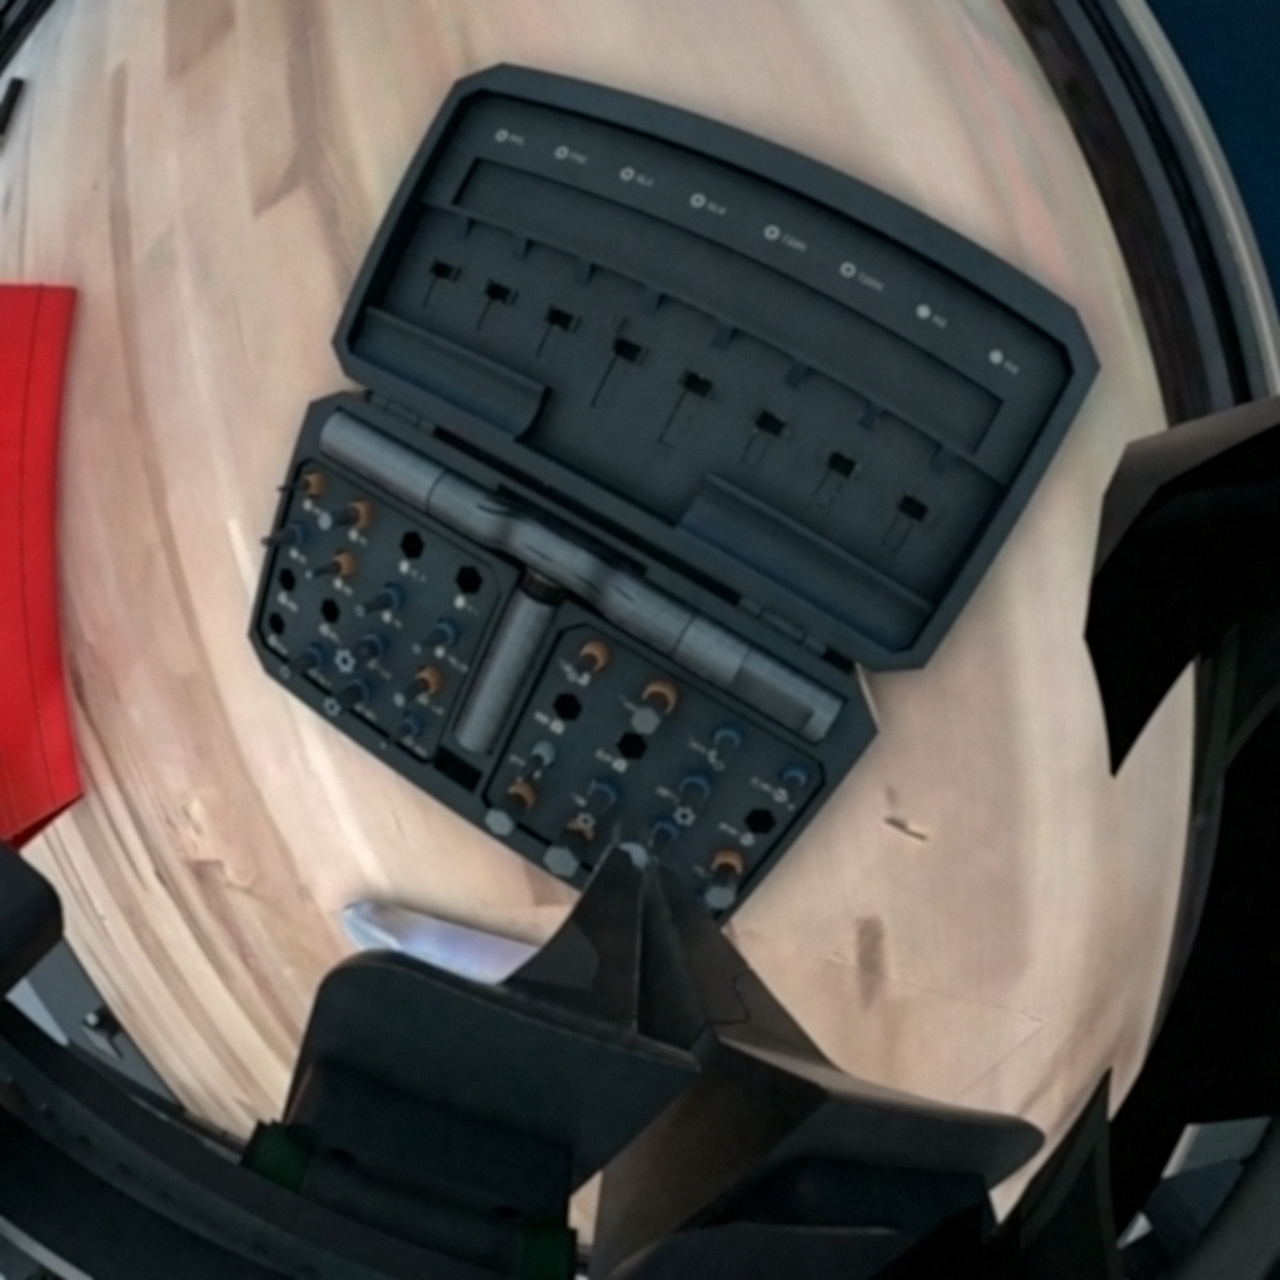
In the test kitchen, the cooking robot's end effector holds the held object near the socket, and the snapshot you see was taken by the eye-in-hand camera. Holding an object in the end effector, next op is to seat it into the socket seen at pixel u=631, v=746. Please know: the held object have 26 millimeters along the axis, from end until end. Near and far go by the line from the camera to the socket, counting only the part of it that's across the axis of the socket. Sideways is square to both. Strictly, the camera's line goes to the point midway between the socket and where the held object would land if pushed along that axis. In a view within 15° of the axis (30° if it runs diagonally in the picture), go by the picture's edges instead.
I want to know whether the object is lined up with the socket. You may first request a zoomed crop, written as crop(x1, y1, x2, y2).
crop(550, 680, 750, 880)
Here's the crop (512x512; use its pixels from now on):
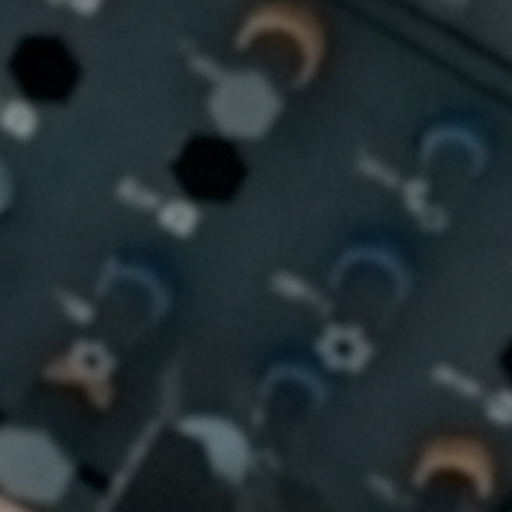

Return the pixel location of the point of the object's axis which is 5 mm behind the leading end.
(206, 411)

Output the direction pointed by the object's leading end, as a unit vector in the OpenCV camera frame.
[0.01, -0.36, 0.93]

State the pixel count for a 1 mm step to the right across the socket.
10.8

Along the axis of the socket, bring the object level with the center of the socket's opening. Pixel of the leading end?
(292, 208)

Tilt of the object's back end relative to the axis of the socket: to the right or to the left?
Right

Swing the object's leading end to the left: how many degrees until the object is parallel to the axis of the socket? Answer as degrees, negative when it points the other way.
-15

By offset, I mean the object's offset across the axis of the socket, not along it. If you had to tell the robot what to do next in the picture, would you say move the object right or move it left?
I'd say move it left.

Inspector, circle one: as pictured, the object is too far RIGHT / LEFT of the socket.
Right
